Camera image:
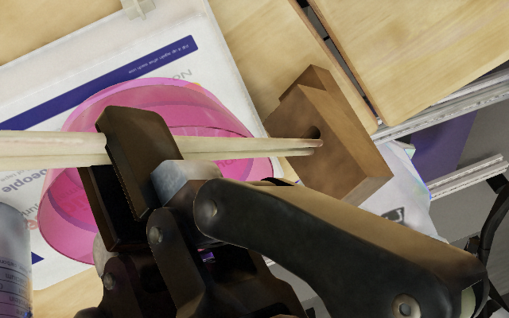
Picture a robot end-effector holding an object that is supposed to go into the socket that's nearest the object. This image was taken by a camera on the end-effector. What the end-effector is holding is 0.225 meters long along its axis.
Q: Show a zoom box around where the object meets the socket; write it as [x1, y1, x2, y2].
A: [260, 100, 360, 200]
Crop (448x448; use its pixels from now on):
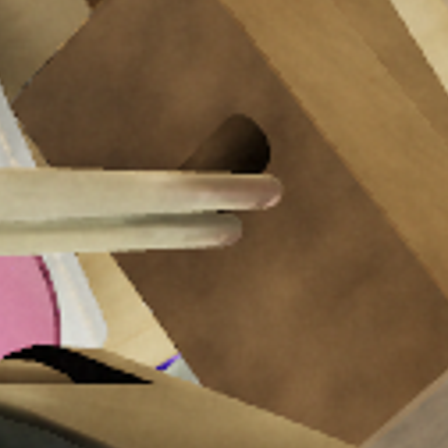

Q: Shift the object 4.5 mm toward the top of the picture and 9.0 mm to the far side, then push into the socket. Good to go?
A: No. Tilt the object's rear end 3° to the far side, pivoting on its leading end. Then make that move, and slide it straight in.

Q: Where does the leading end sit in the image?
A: [251, 210]

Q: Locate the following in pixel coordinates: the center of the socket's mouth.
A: [219, 170]

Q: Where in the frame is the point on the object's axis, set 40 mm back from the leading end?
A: [67, 211]

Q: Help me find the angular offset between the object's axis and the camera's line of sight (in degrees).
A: 28°

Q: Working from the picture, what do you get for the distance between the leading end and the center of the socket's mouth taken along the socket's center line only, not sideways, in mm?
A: 6.9 mm

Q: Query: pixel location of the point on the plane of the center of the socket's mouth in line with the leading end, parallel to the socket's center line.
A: [281, 212]

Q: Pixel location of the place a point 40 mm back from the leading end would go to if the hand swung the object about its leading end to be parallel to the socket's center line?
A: [52, 199]
